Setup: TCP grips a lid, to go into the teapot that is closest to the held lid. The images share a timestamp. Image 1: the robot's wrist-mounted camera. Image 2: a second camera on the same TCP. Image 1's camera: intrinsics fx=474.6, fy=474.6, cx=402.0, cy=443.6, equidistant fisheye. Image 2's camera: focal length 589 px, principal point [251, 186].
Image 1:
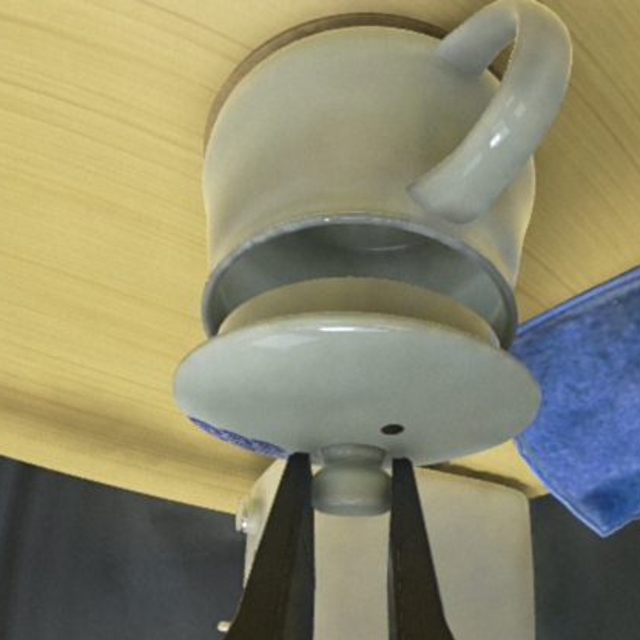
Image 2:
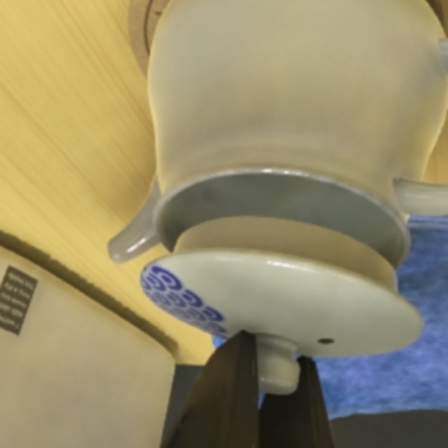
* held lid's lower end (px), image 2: [284, 265]

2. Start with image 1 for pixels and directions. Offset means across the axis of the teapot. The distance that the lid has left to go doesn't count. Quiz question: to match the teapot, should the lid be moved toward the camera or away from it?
Away from it

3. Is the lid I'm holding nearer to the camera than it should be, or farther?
It's nearer than it should be.

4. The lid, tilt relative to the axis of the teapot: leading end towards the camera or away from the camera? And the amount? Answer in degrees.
towards, 5.5°

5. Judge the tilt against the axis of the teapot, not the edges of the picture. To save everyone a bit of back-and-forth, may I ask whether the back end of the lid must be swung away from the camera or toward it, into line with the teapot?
Toward
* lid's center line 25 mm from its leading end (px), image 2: [266, 373]
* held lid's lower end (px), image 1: [358, 358]
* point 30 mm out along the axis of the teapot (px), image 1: [350, 486]
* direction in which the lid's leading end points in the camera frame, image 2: [0.18, -0.86, 0.48]
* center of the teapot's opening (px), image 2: [278, 243]
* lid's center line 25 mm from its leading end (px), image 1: [352, 494]
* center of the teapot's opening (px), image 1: [357, 338]
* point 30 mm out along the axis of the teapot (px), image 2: [265, 366]
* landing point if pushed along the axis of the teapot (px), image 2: [287, 240]
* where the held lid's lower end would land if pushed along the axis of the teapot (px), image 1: [359, 329]

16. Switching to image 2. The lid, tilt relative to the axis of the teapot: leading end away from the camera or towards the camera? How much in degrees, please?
towards, 4.3°

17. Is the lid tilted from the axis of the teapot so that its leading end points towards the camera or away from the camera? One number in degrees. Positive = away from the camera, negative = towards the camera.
-4.3
